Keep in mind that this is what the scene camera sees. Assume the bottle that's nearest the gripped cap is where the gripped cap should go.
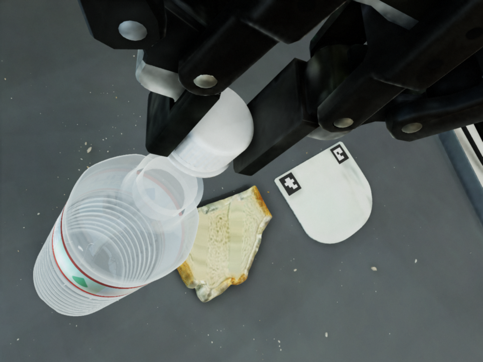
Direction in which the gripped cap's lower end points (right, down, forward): [-0.50, 0.36, 0.79]
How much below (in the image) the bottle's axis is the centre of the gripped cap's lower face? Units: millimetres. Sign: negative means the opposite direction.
-4.3
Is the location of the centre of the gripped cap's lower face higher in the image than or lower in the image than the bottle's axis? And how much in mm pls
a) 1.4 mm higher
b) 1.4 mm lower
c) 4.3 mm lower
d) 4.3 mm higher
d
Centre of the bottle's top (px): [171, 182]
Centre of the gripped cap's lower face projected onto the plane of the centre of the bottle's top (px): [167, 171]
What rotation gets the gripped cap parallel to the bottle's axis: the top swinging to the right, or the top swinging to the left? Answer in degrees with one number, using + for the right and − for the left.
-1.4
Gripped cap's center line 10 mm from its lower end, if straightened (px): [209, 126]
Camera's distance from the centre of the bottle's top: 16.9 cm
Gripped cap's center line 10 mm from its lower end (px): [210, 125]
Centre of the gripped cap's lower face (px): [196, 139]
